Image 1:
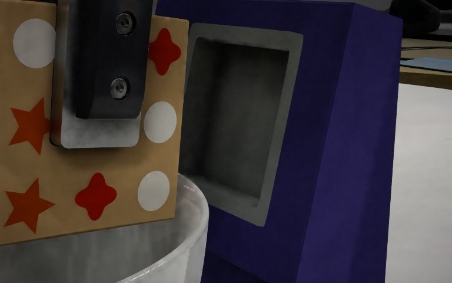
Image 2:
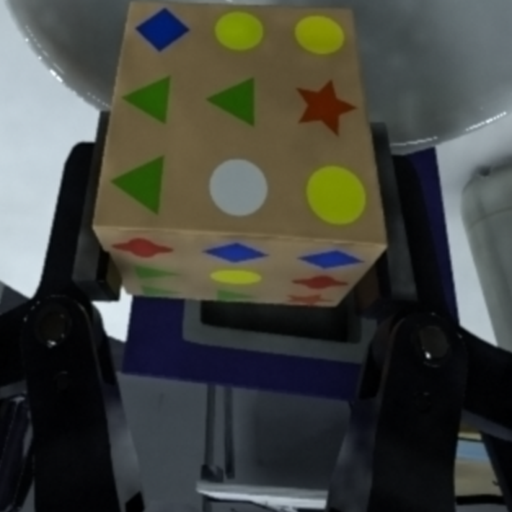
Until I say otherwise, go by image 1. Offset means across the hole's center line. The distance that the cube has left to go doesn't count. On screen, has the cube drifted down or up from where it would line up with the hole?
Down
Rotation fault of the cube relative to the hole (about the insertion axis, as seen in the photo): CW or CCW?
CCW
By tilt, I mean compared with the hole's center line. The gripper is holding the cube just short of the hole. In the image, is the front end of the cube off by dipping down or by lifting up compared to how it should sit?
up
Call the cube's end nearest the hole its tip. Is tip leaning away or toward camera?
away
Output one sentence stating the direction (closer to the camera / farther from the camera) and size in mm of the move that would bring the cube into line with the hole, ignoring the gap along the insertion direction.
Move it 27.9 mm farther from the camera.
